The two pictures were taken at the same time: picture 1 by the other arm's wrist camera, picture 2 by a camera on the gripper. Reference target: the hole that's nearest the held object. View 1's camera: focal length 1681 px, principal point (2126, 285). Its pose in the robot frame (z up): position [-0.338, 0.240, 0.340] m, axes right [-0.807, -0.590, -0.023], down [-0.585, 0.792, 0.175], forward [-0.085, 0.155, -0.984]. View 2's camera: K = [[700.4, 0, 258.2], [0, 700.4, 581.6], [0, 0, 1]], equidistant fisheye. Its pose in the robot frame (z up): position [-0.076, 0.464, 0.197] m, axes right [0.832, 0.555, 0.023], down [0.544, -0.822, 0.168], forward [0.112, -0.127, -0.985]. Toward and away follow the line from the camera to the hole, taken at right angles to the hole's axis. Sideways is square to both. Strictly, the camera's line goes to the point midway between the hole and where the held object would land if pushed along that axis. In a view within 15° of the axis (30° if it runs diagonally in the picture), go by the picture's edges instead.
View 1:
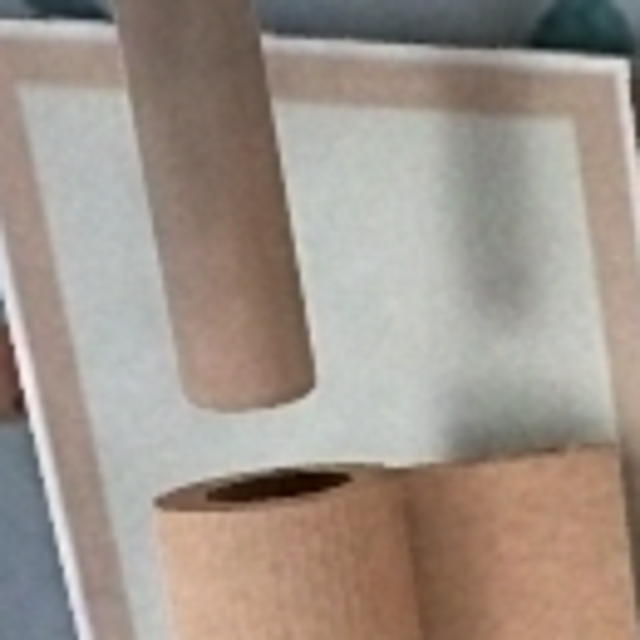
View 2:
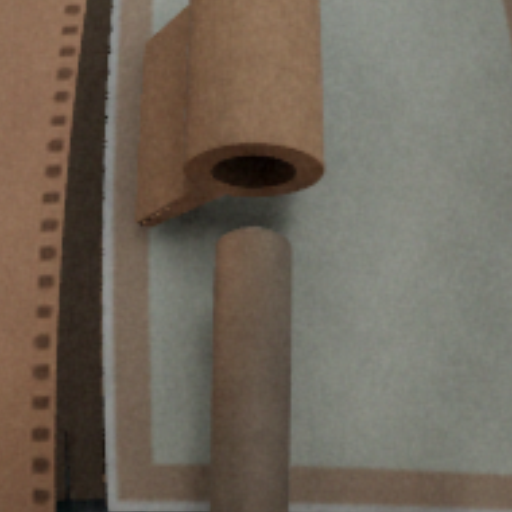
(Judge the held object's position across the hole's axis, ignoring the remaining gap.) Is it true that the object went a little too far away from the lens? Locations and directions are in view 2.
No

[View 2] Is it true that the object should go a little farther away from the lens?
Yes

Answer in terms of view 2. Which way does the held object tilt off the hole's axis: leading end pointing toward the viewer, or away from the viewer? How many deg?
2° away

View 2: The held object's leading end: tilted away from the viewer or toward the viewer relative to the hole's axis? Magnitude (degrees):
2° away
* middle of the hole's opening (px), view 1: (280, 486)
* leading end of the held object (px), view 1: (254, 408)
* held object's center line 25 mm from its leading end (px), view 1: (231, 275)
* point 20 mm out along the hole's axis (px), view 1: (264, 381)
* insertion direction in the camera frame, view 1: [-0.05, 0.98, 0.18]
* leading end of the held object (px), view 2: (254, 231)
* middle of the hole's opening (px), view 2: (253, 172)
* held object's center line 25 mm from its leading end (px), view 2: (252, 342)
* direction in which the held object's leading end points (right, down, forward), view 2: [0.02, -0.99, -0.14]
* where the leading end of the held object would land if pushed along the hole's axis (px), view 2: (254, 168)
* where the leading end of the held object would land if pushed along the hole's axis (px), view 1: (267, 489)

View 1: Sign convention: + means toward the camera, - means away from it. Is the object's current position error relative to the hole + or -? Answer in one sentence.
The error is +.

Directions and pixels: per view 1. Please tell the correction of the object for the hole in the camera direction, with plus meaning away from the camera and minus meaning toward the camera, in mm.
+1.2 mm

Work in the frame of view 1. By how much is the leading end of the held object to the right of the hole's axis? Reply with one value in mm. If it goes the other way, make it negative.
-1.7

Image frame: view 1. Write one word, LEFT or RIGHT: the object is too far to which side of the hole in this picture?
LEFT
